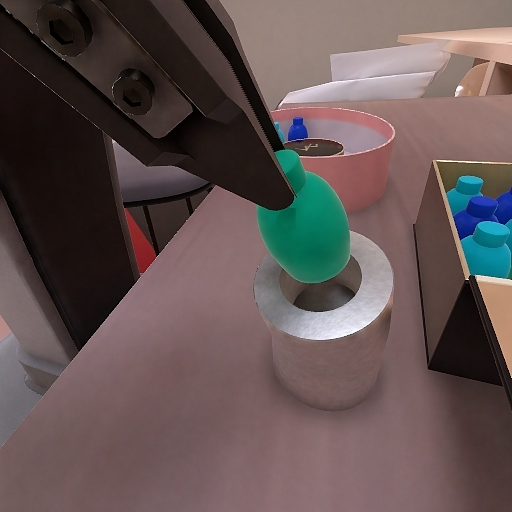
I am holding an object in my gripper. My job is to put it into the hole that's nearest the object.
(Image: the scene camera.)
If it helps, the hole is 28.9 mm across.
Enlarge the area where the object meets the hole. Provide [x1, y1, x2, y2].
[240, 150, 440, 350]
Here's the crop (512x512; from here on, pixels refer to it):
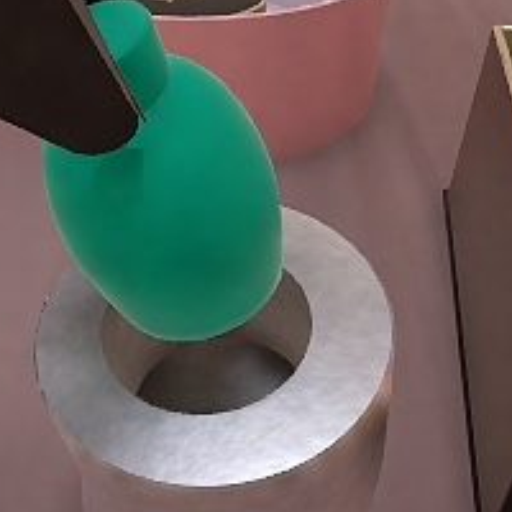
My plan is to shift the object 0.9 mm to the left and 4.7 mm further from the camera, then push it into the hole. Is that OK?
Not yet. That move goes the wrong way. Swing the object's back end 9° to the right, pivoting on its leading end. Shift the object 0.9 mm to the left and 4.7 mm nearer to the camera. Then slide it straight in.
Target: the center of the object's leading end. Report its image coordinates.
[199, 275]
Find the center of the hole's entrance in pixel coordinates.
[202, 322]
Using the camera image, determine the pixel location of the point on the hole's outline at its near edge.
[220, 413]
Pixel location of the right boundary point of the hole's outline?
[309, 303]
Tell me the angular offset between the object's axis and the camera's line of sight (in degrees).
42
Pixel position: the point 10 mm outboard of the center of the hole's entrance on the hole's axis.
[193, 277]
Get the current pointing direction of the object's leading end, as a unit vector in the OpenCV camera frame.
[0.42, 0.61, 0.67]
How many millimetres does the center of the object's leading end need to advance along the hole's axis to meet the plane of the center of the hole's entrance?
4.5 mm
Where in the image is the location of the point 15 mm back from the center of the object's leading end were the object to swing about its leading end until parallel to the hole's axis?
[184, 200]
